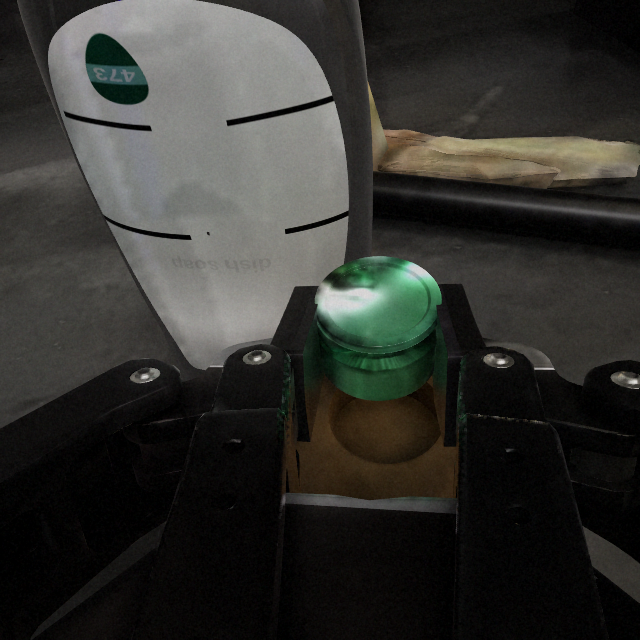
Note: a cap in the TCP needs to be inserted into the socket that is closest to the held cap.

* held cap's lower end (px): x=378, y=351
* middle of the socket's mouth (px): x=385, y=412
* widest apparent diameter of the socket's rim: 116 px
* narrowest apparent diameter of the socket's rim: 96 px
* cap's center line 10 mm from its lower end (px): x=377, y=326
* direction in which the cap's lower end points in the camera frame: [0.10, 0.67, 0.74]
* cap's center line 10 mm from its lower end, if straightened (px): x=377, y=324
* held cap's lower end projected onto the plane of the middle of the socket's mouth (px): x=379, y=405
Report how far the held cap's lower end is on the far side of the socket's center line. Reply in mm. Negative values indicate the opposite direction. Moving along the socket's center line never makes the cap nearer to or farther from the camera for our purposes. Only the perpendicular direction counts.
+2.2
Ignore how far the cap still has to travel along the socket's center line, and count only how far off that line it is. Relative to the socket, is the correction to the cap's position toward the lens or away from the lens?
Toward the lens
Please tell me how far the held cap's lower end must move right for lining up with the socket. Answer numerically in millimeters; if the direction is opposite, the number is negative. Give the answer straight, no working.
+1.8
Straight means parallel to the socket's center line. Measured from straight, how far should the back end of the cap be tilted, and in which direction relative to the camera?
3°, away from the camera
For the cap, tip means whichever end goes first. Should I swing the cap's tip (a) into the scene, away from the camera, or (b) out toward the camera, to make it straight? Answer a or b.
b
